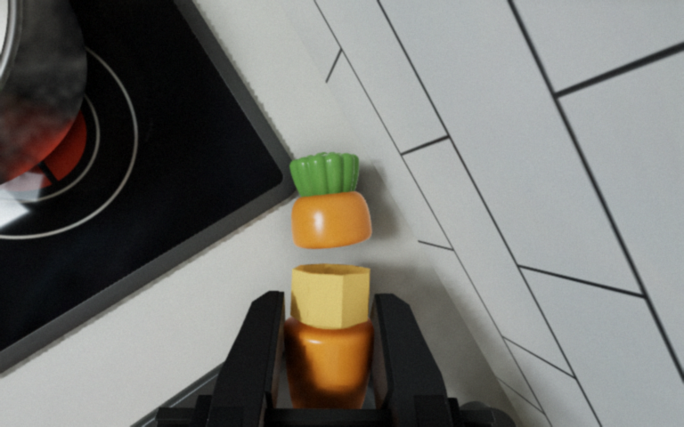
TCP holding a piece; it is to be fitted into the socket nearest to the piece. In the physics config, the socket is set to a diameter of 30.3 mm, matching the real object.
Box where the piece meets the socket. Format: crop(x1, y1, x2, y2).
crop(200, 137, 490, 427)
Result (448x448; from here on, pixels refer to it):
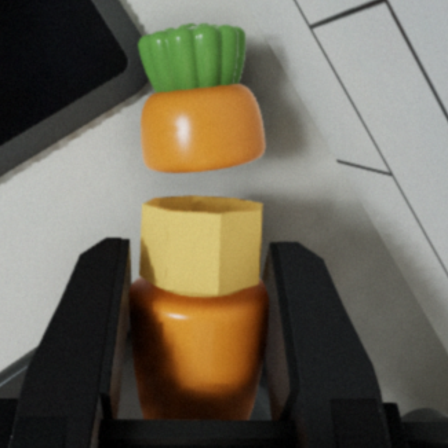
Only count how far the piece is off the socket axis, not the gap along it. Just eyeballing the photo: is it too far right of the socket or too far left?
It's too far left.
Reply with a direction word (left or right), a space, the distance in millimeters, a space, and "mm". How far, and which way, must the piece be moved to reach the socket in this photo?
right 1.6 mm
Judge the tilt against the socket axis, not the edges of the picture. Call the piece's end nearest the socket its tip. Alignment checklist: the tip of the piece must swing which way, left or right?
left
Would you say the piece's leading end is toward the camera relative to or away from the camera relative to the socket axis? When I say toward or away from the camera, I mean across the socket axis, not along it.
toward
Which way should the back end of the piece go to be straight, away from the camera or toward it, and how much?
Away from the camera, 5 degrees.
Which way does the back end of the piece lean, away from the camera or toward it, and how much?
Toward the camera, 5 degrees.
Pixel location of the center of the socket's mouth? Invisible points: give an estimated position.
[205, 161]
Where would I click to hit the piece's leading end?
[204, 203]
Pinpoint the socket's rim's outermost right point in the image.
[256, 155]
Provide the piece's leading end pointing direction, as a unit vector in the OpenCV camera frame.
[0.04, -1.00, 0.03]
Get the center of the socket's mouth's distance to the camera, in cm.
14.6 cm
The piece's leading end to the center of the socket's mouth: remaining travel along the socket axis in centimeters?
0.69 cm
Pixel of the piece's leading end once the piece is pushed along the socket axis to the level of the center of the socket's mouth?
[201, 176]
